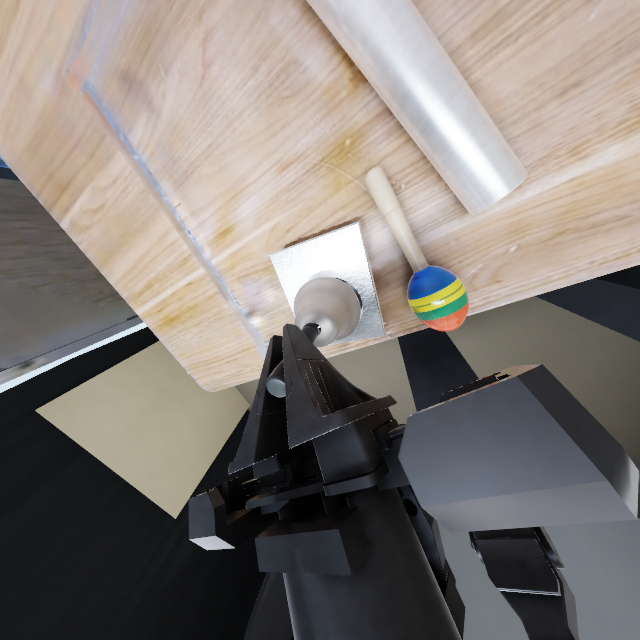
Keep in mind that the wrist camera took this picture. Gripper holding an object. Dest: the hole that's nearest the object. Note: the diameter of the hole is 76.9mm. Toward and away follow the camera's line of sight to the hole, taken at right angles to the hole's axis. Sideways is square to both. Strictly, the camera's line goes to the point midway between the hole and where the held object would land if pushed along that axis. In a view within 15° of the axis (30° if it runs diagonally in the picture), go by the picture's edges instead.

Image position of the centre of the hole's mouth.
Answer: [331, 308]
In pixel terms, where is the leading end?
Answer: [326, 310]
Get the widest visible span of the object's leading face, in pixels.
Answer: 68 px
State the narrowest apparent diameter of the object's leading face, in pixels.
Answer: 63 px
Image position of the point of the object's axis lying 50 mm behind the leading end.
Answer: [314, 329]
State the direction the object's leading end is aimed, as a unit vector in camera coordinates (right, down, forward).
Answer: [0.25, -0.37, 0.89]
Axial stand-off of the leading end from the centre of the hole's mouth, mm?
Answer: Unclear from this far: roughly 21 to 46 mm. A closer look would settle it.
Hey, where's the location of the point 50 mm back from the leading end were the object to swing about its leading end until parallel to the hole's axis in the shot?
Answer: [315, 332]
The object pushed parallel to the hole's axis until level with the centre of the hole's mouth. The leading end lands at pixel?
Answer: [329, 303]
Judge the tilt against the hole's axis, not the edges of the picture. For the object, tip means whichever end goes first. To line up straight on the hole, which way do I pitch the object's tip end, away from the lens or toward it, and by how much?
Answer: Toward the lens, 3°
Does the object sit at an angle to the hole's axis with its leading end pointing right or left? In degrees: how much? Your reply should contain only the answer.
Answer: Right, 3°
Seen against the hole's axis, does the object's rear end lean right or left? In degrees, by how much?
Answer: Left, 3°
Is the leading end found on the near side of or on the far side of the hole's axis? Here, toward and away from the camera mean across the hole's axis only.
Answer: Near side
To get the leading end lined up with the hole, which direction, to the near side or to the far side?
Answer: Far side
